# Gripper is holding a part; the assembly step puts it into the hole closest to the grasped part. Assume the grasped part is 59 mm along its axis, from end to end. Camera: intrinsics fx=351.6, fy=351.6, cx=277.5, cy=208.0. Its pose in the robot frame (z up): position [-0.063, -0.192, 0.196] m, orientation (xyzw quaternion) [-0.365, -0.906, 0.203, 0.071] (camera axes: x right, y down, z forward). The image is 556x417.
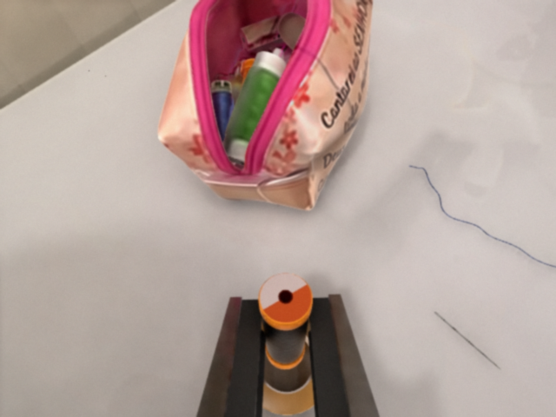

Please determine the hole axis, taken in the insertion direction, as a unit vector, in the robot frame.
[0.00, 0.00, -1.00]
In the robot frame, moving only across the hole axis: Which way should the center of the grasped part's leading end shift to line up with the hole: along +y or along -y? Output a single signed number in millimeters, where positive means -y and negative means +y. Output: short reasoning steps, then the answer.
Move right ≈ 0.1 mm, along [-0.72, 0.69, 0.00]
Move down in the image ≈ 4.0 mm, along [0.69, 0.72, 0.00]
y: 0.1 × 0.69 + 4.0 × 0.72 = 2.9 mm
So: -2.9
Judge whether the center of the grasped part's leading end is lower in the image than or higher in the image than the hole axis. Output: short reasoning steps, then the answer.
Bottom at (285, 348), hole at (285, 358)
Gap along the axis ≈ 3.1 mm
Pushed straight in, it lands at (285, 349)
Its miss has a component of 9.5 px up in the image
Scale that way ≈ 2.35 px/mm
Offset = 9.5 / 2.35 = 4.0 mm
So: higher
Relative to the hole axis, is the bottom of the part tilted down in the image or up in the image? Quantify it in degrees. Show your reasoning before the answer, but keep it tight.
Bottom at (285, 348)
50 mm back along its center line: (285, 306)
If it were straight, that would be at (284, 340)
The difference has a component of 33.8 px up in the image
At about 3.14 px/mm, that's 33.8 / 3.14 = 10.8 mm
Its rear end leans asin(10.8 / 50) = 12° that way, so its bottom points down in the image
So: 12° down
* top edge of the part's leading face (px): (284, 329)
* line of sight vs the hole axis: 2°
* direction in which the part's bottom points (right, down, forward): [0.01, 0.60, 0.80]
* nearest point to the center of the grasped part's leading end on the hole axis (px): (285, 358)
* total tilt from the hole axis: 12°
